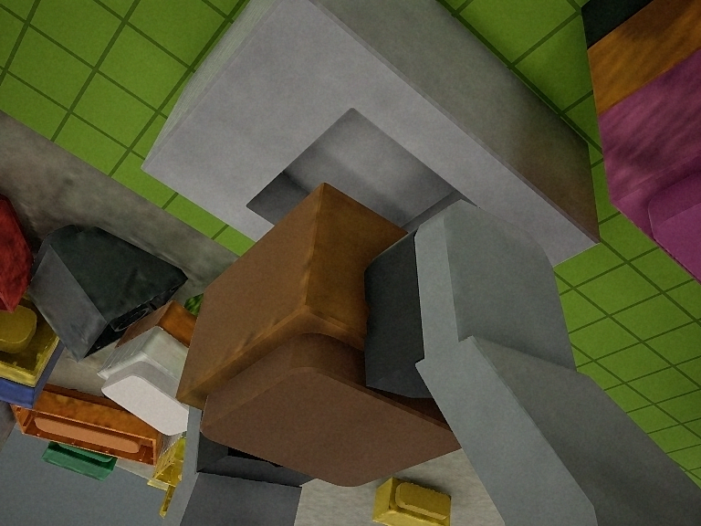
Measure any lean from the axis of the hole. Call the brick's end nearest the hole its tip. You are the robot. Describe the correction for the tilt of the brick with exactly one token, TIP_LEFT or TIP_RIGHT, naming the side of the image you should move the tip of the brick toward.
TIP_RIGHT

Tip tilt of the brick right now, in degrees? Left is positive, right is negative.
+4°

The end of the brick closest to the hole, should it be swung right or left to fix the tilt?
It should be swung right.

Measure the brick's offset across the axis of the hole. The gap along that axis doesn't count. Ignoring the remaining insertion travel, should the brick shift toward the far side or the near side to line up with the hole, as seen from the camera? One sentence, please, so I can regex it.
It should shift toward the far side.

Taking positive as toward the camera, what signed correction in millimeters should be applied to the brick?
-12 mm

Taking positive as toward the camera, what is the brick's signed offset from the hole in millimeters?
+12 mm

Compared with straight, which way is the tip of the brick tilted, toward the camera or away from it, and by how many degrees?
Toward the camera, 2°

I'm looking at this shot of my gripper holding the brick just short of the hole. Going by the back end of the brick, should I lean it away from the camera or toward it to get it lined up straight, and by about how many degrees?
Toward the camera, 2°
